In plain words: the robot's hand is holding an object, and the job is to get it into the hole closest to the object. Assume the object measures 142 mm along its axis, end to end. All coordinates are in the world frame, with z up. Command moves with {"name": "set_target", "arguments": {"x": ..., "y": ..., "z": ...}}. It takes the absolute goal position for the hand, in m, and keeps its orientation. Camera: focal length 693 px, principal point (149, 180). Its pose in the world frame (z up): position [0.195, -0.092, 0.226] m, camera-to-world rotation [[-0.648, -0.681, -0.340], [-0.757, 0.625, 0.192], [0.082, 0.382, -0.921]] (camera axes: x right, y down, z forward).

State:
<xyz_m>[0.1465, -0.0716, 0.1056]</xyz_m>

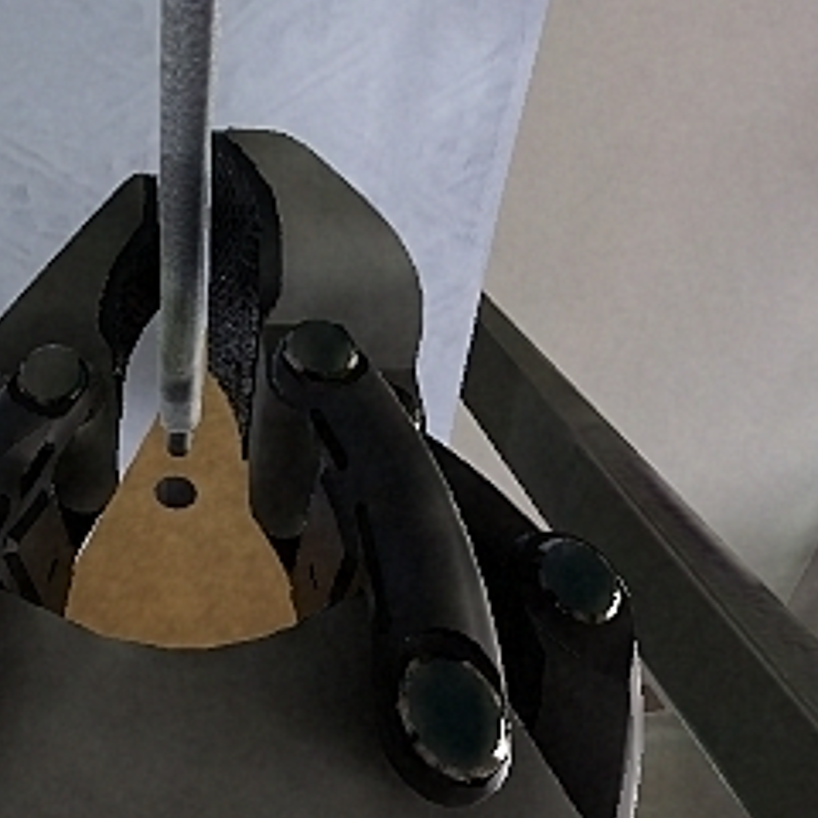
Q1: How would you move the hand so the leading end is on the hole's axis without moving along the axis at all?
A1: {"name": "set_target", "arguments": {"x": 0.1459, "y": -0.0723, "z": 0.1019}}
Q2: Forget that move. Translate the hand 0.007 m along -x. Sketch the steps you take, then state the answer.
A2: Now at [0.1465, -0.0716, 0.1056]
Move by [-0.0070, 0.0000, 0.0000]
x: 0.1465 - 0.0070 = 0.1395
y: -0.0716 + 0.0000 = -0.0716
z: 0.1056 + 0.0000 = 0.1056
=> {"name": "set_target", "arguments": {"x": 0.1395, "y": -0.0716, "z": 0.1056}}
